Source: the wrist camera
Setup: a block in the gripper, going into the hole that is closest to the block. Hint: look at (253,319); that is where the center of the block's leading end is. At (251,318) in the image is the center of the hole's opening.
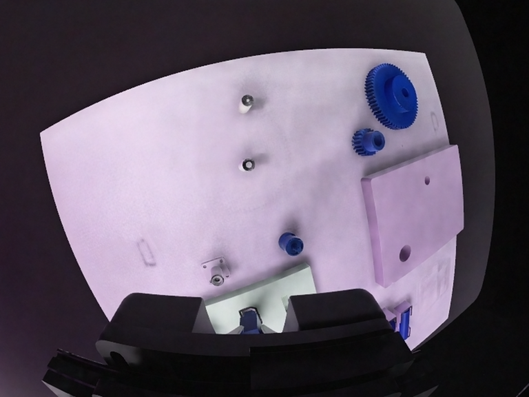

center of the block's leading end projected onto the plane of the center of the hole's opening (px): (251,315)

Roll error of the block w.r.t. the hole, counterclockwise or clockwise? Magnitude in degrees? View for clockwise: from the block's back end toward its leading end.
1° counterclockwise
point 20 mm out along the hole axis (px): (257,334)
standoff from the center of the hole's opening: 5.1 mm

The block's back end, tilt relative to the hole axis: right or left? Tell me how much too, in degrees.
11° left

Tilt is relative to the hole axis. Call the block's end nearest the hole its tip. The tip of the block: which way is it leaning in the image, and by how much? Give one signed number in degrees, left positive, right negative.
-11°

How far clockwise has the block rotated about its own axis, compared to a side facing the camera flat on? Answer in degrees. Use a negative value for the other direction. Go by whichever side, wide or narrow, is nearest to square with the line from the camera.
-18
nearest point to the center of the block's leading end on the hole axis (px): (252,322)

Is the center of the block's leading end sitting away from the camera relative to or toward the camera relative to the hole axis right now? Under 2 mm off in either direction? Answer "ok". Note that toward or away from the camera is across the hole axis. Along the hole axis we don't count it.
toward

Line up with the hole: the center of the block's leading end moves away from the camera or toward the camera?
away

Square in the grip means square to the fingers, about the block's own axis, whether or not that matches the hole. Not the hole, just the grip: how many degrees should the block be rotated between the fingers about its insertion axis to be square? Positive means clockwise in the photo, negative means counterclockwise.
17°

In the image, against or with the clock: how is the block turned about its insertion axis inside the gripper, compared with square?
against the clock
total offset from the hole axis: 3.2 mm
